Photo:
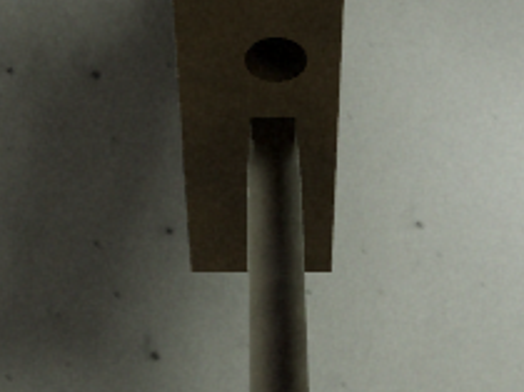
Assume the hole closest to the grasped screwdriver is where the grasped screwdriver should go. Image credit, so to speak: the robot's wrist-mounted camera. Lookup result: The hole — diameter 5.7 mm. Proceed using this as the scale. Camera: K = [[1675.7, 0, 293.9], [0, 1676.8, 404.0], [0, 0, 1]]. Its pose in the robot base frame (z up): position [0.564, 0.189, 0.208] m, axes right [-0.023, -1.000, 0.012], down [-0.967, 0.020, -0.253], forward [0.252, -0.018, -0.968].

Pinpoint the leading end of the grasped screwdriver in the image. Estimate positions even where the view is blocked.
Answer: (272, 119)
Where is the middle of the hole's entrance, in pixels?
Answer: (276, 60)
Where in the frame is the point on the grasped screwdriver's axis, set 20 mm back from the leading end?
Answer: (276, 276)
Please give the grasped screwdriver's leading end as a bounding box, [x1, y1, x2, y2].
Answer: [249, 114, 295, 125]
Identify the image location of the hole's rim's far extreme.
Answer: (275, 82)
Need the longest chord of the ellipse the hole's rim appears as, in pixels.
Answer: 63
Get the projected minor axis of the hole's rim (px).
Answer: 45
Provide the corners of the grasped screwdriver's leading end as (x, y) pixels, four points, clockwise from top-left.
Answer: (249, 114), (295, 114), (295, 125), (249, 125)
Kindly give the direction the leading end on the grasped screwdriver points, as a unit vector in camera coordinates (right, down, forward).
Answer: [-0.02, -0.77, 0.64]
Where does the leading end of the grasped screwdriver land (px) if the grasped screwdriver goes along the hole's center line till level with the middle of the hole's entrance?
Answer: (272, 101)
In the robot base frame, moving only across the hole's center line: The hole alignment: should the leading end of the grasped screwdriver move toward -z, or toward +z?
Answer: +z
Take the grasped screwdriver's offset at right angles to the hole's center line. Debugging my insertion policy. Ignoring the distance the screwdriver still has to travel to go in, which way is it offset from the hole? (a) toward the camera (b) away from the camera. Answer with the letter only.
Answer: b
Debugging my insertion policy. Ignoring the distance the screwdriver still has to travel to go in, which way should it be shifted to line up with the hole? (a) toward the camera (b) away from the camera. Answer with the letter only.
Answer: a
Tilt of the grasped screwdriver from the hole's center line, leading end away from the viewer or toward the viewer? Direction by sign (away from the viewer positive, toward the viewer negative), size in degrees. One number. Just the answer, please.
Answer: +7
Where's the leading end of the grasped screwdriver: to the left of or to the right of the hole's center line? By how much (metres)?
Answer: 0.0003 m left
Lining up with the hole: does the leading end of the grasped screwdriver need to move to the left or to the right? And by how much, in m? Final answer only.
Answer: 0.0003 m right
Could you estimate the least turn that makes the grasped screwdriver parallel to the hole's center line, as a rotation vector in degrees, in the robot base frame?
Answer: [0, -7, -1]
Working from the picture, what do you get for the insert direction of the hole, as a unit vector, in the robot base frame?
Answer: [0.95, -0.02, -0.31]
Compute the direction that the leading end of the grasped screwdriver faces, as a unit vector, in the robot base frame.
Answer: [0.91, 0.00, -0.42]
